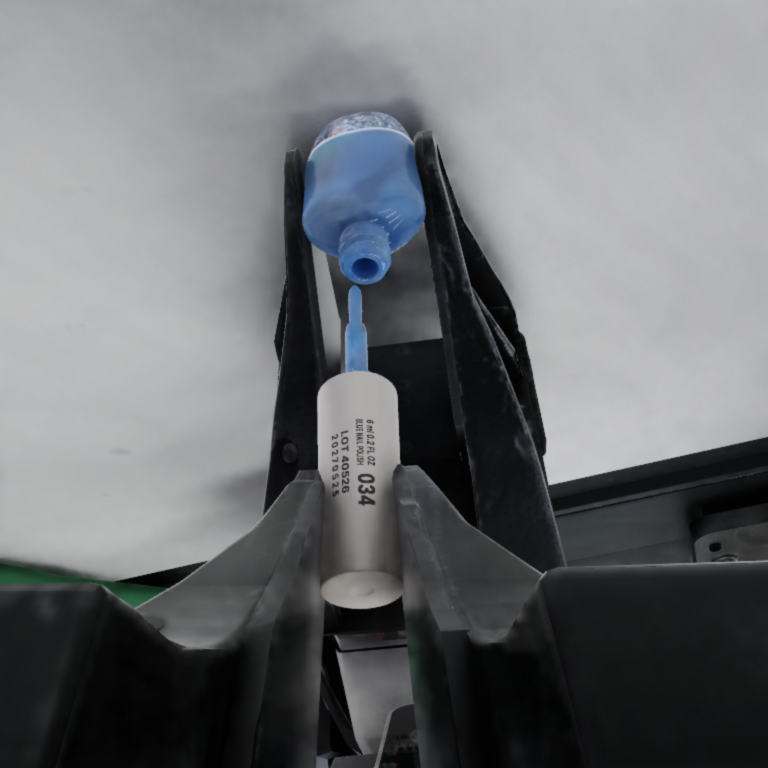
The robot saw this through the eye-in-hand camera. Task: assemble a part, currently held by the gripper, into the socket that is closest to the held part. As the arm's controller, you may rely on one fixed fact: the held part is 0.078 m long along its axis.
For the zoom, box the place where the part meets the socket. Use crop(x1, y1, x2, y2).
crop(290, 200, 440, 350)
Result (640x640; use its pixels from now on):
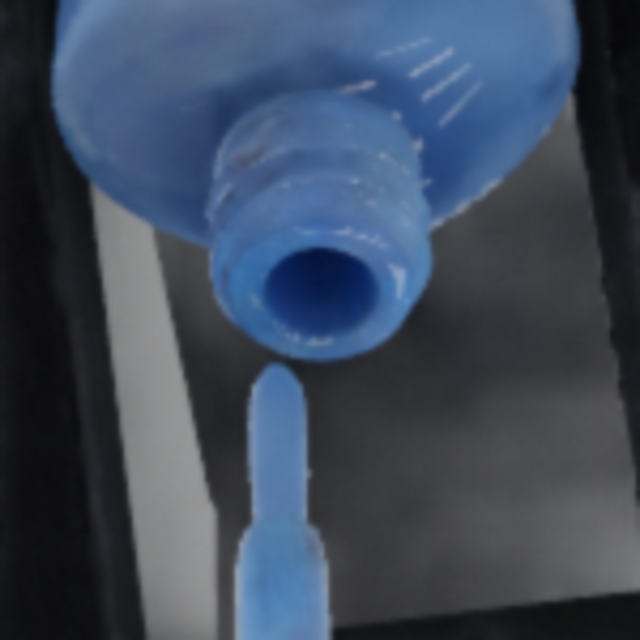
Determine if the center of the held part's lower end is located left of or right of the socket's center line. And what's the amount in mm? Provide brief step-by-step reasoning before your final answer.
Leading end at (276, 373), socket at (320, 292)
Gap along the axis ≈ 4.4 mm
Pushed straight in, it lands at (275, 320)
Its miss has a component of 46.5 px left
Scale that way ≈ 17.68 px/mm
Offset = 46.5 / 17.68 = 2.6 mm
So: 2.6 mm left
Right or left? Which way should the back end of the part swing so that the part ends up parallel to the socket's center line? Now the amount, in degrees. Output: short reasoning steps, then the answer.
Leading end at (276, 373)
10 mm back along its center line: (279, 497)
If it were straight, that would be at (280, 501)
The difference has a component of 0.6 px left
At about 18.55 px/mm, that's 0.6 / 18.55 = 0.0 mm
Its back end leans asin(0.0 / 10) = 0° that way
So: 0 degrees
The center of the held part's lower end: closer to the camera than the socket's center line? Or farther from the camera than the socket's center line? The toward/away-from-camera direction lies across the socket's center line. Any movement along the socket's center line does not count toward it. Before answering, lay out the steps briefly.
Leading end at (276, 373), socket at (320, 292)
Gap along the axis ≈ 4.4 mm
Pushed straight in, it lands at (275, 320)
Its miss has a component of 25.8 px farther from the camera
Scale that way ≈ 13.27 px/mm
Offset = 25.8 / 13.27 = 1.9 mm
So: farther
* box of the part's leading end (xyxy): [252, 354, 301, 392]
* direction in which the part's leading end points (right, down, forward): [-0.04, -0.75, 0.66]
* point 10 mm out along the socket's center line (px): (326, 416)
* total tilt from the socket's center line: 2 degrees
